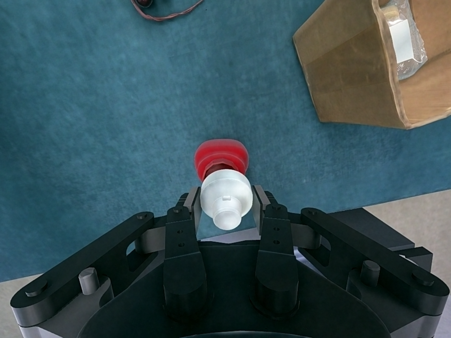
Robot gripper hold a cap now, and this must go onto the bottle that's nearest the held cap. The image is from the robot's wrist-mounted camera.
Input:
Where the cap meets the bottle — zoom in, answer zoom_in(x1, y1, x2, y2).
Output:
zoom_in(170, 120, 280, 230)
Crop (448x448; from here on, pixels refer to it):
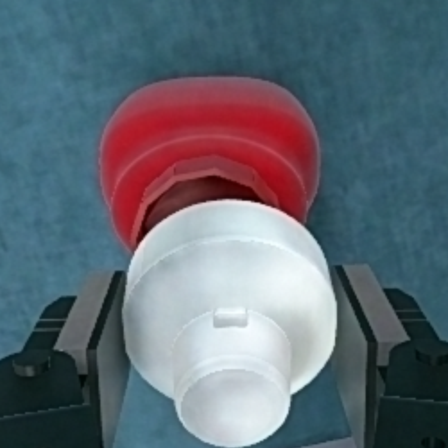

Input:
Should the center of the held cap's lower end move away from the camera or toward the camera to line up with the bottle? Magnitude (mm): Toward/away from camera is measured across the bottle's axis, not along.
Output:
toward, 2.9 mm

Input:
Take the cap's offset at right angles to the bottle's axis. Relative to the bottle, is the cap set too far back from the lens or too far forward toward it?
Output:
Too far back from the lens, 2.9 mm.

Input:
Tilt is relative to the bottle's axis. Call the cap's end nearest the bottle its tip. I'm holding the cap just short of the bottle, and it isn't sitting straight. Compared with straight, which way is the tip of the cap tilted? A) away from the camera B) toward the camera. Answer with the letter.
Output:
B

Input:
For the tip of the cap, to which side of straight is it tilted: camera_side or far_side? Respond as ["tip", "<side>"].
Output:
["tip", "camera_side"]

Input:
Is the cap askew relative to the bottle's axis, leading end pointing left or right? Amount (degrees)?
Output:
0°

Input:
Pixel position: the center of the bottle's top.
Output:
[209, 245]

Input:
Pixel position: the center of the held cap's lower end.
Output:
[228, 286]

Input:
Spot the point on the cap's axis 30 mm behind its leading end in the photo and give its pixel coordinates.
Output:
[232, 386]

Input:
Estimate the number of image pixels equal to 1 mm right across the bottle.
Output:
4.4

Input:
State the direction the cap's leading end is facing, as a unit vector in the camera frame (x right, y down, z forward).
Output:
[-0.02, -0.48, 0.88]

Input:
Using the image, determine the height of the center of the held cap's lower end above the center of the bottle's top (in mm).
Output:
17.3 mm

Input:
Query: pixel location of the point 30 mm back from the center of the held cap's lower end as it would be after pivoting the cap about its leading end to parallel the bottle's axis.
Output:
[231, 355]

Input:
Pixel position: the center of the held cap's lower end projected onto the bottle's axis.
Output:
[208, 273]

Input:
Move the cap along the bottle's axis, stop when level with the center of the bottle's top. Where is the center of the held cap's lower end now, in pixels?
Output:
[226, 257]

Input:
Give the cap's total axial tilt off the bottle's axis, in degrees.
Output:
12°
